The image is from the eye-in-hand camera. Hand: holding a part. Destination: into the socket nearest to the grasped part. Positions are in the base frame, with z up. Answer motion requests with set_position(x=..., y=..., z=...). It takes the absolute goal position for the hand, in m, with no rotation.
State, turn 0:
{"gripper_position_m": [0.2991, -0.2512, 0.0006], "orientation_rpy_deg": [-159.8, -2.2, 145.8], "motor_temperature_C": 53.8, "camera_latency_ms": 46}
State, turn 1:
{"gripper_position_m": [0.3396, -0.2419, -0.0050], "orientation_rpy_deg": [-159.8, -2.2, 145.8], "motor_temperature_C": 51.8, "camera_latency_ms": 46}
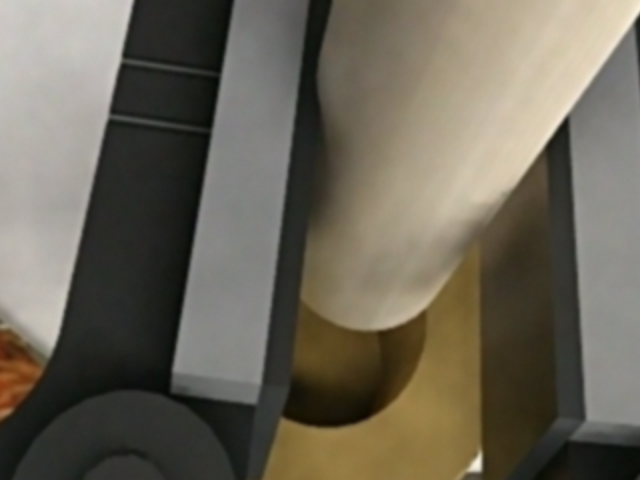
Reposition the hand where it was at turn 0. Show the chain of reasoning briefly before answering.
Now at [0.3396, -0.2419, -0.0050]
Move by [-0.0405, -0.0093, 0.0056]
x: 0.3396 - 0.0405 = 0.2991
y: -0.2419 - 0.0093 = -0.2512
z: -0.0050 + 0.0056 = 0.0006
Answer: set_position(x=0.2991, y=-0.2512, z=0.0006)
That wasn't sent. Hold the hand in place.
set_position(x=0.3396, y=-0.2419, z=-0.0050)
